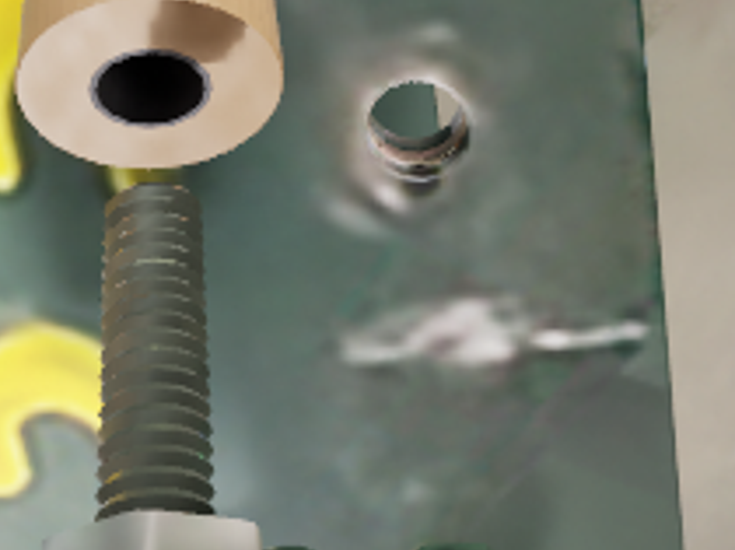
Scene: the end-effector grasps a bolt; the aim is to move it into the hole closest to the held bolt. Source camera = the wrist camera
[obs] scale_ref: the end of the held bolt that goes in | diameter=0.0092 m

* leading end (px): (153, 205)
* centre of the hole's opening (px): (150, 90)
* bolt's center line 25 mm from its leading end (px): (155, 481)
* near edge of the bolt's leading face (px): (152, 177)
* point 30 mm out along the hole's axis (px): (155, 378)
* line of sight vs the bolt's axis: 57.2°
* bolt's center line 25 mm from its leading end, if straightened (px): (158, 478)
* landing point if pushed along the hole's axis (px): (151, 110)

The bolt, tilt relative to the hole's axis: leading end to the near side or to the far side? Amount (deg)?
near side, 1.0°

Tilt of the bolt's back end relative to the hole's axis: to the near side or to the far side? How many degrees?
far side, 1.0°

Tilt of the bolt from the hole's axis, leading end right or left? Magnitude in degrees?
right, 0.5°

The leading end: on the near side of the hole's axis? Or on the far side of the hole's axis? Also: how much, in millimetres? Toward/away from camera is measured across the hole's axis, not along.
far side, 3.2 mm

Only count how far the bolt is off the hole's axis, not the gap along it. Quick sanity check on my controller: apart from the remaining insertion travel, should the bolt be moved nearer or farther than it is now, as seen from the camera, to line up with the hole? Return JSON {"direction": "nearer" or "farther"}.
{"direction": "nearer"}
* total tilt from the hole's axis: 1.1°
